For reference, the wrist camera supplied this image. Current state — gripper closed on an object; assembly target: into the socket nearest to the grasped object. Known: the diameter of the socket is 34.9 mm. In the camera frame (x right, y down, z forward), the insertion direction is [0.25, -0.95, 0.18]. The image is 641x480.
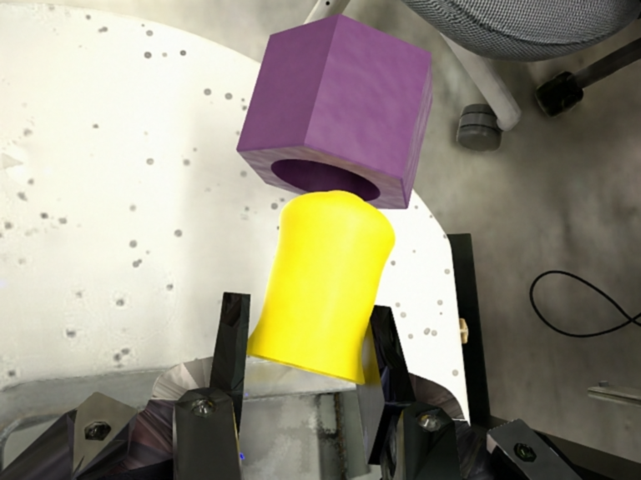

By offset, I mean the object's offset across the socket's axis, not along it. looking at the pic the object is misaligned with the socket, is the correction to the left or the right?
to the left

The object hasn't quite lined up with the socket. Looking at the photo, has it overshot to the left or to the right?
It has overshot to the right.

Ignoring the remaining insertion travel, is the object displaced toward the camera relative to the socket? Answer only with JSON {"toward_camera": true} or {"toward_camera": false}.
{"toward_camera": true}

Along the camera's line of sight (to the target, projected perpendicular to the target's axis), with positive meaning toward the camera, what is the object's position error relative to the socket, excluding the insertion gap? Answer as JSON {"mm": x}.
{"mm": 14.4}

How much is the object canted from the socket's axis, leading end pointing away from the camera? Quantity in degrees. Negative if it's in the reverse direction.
3

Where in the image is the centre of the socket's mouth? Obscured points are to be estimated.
(325, 181)

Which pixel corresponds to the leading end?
(345, 195)

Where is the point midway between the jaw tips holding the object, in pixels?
(303, 325)

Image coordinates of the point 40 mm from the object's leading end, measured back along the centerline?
(310, 333)

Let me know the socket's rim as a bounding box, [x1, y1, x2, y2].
[270, 159, 380, 201]

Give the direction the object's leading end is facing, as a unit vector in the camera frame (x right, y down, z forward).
[0.25, -0.94, 0.23]

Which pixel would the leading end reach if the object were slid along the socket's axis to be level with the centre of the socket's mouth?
(351, 173)
